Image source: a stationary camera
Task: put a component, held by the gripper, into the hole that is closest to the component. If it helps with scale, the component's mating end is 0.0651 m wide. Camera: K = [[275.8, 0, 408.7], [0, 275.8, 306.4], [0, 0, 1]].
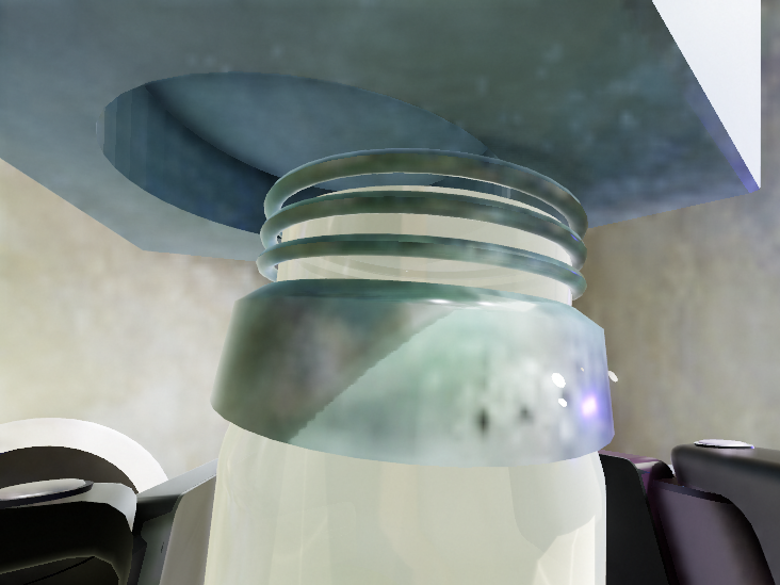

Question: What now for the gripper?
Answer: Swing the component's rear end 4 deg right and 4 deg away from the camera, pivoting on its leading end. Move the component 17.6 mm left and 3.3 mm toward the camera. Then guide it straight in.

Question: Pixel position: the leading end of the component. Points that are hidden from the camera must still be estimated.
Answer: [421, 239]

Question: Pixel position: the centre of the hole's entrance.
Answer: [339, 210]

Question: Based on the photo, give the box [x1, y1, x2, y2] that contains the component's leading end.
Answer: [264, 143, 588, 271]

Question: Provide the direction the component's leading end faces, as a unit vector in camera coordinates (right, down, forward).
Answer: [0.08, -0.99, 0.10]

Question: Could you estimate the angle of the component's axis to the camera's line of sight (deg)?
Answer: 71 deg

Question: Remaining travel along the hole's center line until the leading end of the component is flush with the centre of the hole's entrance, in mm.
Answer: 4.2 mm

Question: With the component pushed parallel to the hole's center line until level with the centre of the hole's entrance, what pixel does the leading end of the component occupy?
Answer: [421, 220]

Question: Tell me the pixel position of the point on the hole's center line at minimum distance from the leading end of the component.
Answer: [338, 231]

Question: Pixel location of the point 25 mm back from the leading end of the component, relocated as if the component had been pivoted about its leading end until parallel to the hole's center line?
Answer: [419, 351]
